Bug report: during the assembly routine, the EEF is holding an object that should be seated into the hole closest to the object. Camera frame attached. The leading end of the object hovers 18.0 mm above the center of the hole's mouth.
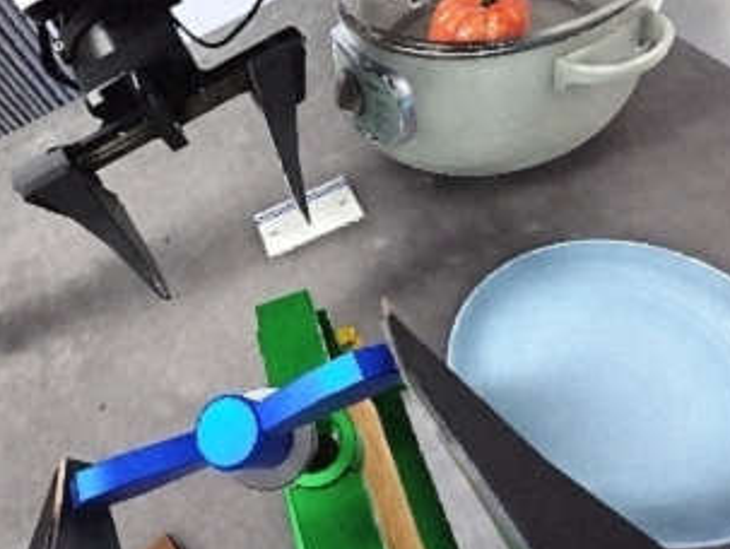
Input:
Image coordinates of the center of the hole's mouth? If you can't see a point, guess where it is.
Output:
(311, 440)
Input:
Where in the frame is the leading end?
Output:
(300, 441)
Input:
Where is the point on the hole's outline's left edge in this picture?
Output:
(281, 442)
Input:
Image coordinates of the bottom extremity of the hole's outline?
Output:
(312, 472)
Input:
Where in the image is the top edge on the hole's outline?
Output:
(310, 409)
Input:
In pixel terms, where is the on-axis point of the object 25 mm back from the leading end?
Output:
(271, 437)
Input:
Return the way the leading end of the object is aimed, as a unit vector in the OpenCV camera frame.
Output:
[0.31, 0.32, 0.89]
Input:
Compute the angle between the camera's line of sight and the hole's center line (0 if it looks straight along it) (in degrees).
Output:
18.6
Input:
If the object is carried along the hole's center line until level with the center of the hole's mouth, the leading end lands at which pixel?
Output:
(313, 454)
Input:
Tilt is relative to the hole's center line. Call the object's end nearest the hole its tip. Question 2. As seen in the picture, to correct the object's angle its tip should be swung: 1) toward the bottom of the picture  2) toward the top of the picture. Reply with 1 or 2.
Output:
1
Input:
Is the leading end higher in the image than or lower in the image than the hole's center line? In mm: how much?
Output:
4.7 mm lower
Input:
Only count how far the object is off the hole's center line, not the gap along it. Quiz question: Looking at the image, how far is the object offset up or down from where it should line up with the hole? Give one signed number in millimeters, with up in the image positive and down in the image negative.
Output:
-4.7 mm
